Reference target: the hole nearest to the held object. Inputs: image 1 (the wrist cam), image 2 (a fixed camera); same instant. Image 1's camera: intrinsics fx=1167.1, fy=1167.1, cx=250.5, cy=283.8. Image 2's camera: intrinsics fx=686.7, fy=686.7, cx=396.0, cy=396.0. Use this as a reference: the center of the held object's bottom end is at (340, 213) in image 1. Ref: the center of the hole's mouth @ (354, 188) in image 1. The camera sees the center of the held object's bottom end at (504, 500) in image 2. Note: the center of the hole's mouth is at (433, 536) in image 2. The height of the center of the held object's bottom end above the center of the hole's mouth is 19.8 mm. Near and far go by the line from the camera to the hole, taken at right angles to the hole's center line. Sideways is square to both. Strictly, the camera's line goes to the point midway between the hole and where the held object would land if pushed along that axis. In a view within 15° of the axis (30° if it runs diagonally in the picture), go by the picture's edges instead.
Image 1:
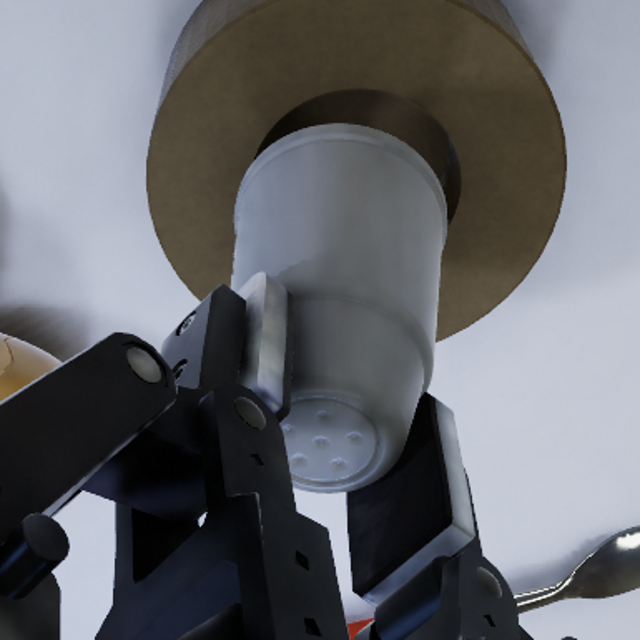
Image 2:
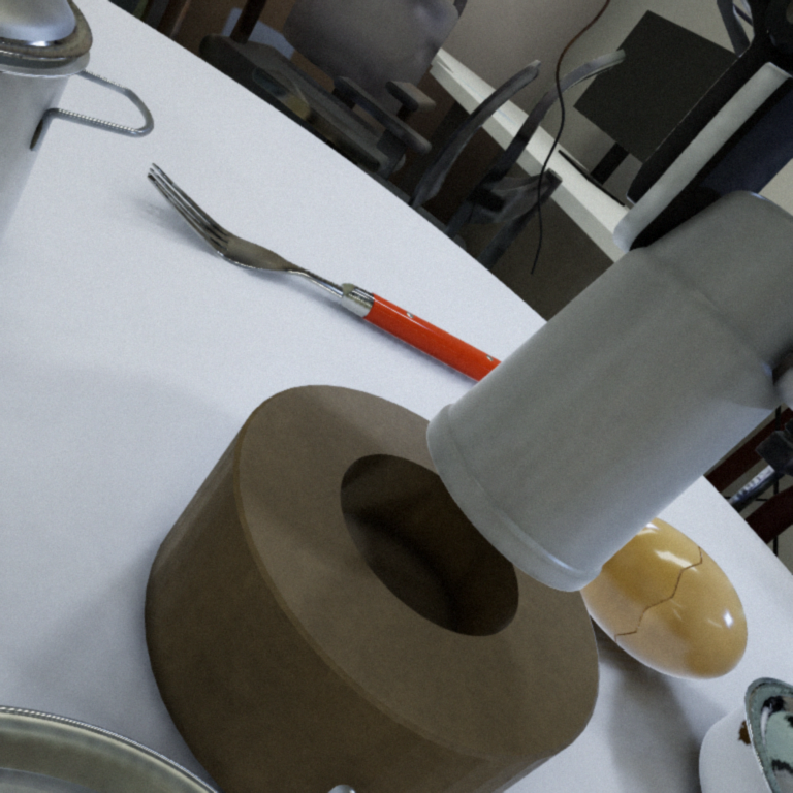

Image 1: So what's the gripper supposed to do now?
Tilt the held object's back end 6 degrees to the right and 4 degrees toward the viewer, pivoting on its leading end. Move the held object 3.7 mm to the right and 4.2 mm away from the viewer. Then push it straight in.
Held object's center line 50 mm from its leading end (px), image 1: (326, 362)
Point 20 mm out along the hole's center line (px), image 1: (359, 229)
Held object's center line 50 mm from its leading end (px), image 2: (699, 328)
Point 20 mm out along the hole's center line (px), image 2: (489, 478)
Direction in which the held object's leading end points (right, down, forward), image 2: [-0.65, 0.68, 0.34]
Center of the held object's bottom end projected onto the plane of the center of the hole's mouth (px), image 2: (446, 558)
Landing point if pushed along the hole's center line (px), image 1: (336, 173)
